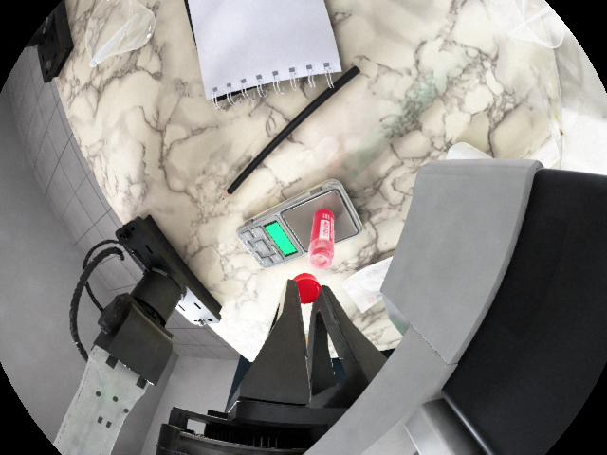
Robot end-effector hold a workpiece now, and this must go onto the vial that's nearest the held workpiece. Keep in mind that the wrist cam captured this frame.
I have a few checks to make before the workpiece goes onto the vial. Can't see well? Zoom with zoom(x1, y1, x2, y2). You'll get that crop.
zoom(250, 230, 350, 330)
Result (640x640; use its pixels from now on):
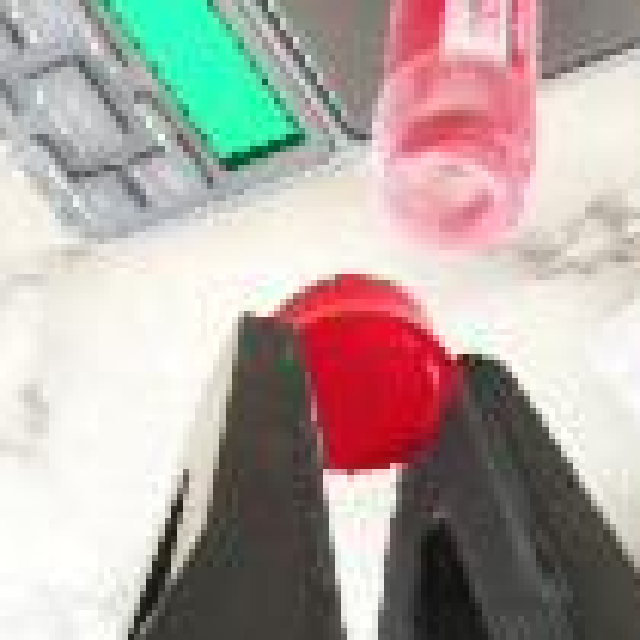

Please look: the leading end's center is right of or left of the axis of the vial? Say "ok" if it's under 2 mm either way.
left

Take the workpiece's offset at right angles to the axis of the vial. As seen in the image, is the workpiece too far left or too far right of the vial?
Too far left

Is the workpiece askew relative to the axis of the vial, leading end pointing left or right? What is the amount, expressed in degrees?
left, 10°

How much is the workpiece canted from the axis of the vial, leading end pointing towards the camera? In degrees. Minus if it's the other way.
-14
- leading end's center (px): [348, 343]
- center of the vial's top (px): [451, 203]
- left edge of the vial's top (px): [378, 195]
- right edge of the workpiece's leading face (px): [432, 344]
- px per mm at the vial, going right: 9.3
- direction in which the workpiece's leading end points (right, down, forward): [-0.09, -0.34, 0.94]
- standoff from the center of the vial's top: 23 mm
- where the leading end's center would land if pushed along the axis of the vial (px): [371, 183]
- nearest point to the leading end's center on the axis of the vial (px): [438, 364]
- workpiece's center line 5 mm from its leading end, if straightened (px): [342, 382]
